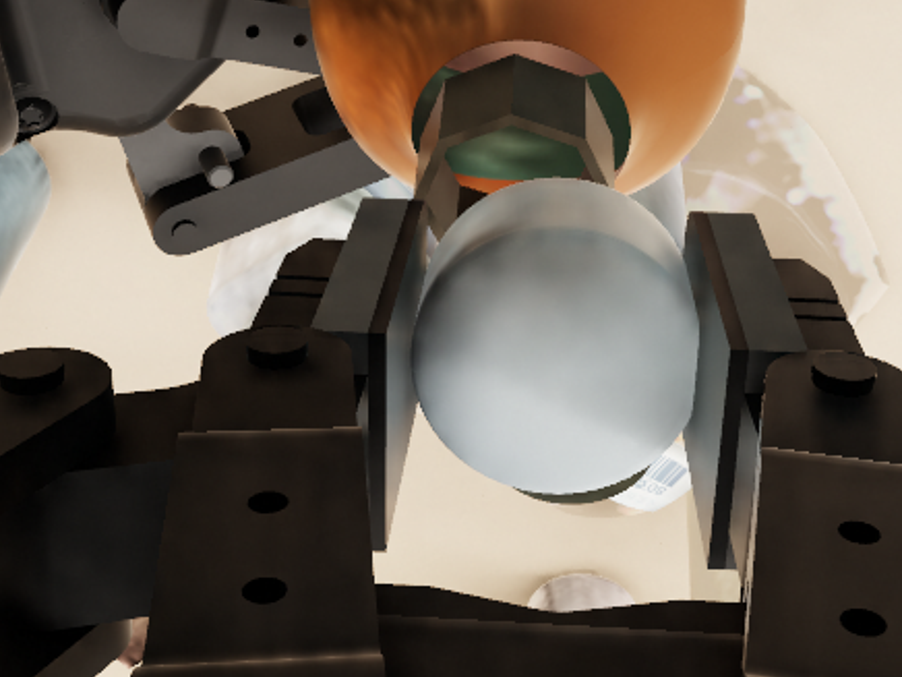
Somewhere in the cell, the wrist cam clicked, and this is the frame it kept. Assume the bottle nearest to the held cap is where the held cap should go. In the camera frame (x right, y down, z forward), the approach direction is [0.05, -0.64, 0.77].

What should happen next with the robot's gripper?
Swing the held cap's tail end 17° further from the camera, pivoting on its leading end. Shift the held cap 5 mm to the left. Then slide it straight on.
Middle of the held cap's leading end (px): (556, 301)
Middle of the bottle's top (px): (513, 199)
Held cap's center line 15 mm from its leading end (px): (556, 360)
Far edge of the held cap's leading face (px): (552, 420)
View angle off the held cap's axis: 23°
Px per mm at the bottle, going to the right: 8.3
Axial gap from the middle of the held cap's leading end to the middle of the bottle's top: 19 mm
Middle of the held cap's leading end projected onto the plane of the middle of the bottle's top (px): (556, 201)
